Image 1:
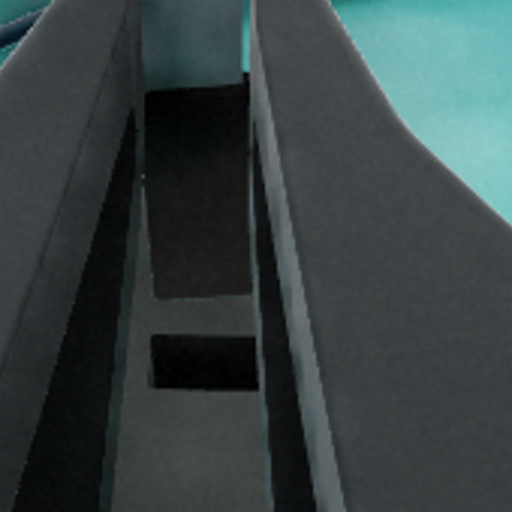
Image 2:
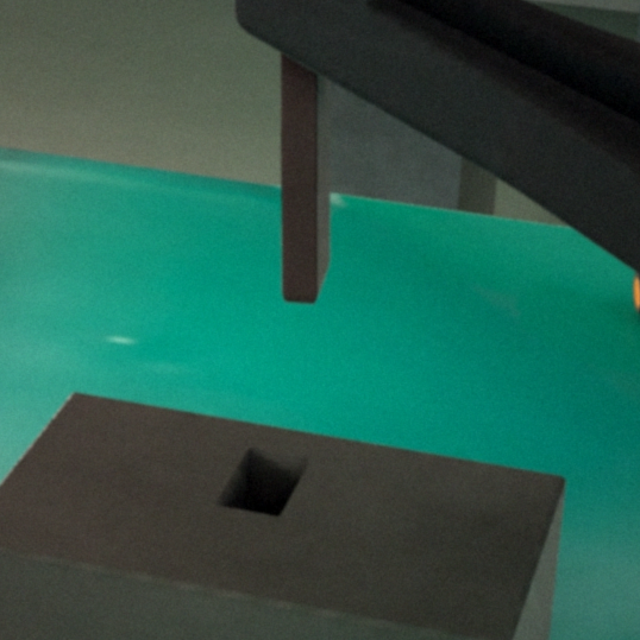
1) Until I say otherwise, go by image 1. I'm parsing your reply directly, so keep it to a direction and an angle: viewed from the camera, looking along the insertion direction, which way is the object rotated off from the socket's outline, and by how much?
counterclockwise 6°
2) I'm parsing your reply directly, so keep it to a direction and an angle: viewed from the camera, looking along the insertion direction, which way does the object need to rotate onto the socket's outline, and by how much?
clockwise 6°
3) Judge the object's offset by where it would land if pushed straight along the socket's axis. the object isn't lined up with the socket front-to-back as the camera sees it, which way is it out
forward, toward the camera
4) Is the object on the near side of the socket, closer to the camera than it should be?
Yes
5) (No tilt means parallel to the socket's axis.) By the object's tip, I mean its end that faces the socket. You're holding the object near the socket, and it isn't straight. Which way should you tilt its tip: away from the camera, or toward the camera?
away
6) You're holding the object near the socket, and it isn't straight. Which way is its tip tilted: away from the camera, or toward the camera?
toward
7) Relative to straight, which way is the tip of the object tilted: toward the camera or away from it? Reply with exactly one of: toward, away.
toward
